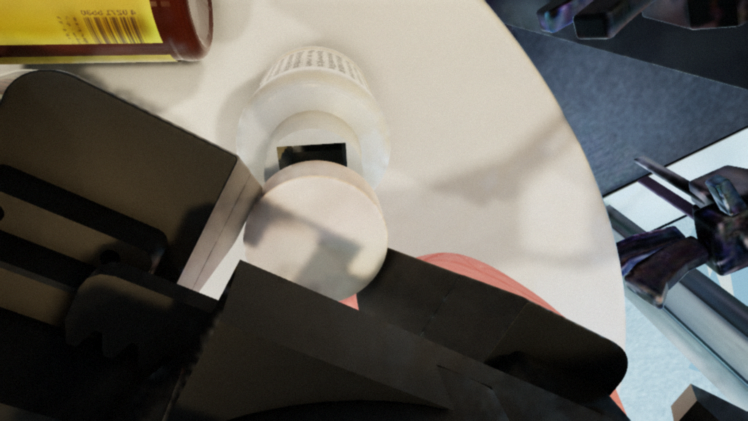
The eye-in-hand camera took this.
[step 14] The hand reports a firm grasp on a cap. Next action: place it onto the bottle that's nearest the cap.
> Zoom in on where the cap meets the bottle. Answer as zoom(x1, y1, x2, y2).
zoom(180, 80, 460, 360)
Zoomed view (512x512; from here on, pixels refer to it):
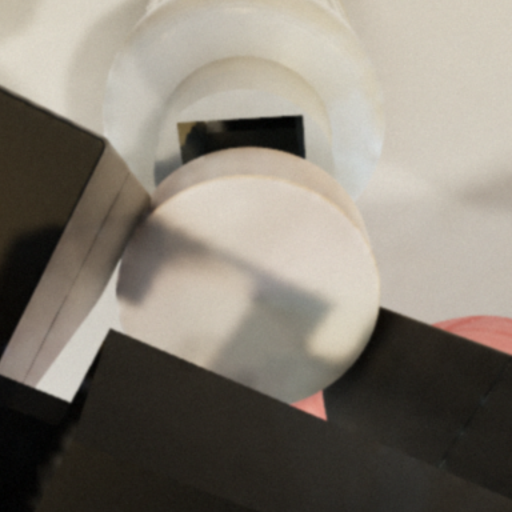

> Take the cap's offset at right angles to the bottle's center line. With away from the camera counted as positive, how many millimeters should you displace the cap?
-10 mm

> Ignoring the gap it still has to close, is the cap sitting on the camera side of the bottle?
No

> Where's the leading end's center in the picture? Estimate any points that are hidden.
x=251, y=261

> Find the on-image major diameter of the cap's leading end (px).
239 px

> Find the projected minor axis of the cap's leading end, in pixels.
216 px

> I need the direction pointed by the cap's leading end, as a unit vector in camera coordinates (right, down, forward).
[-0.10, -0.38, 0.92]

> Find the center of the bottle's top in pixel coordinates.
x=245, y=176

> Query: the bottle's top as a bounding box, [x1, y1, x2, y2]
[153, 88, 335, 256]

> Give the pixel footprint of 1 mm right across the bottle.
5.8

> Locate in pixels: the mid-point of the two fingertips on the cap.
x=251, y=273

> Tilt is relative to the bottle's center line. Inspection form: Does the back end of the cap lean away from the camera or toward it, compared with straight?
The back end leans 4° toward the camera.

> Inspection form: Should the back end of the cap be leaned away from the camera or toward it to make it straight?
The back end should be leaned 4° away from the camera.

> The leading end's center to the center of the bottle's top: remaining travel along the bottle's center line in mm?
12 mm
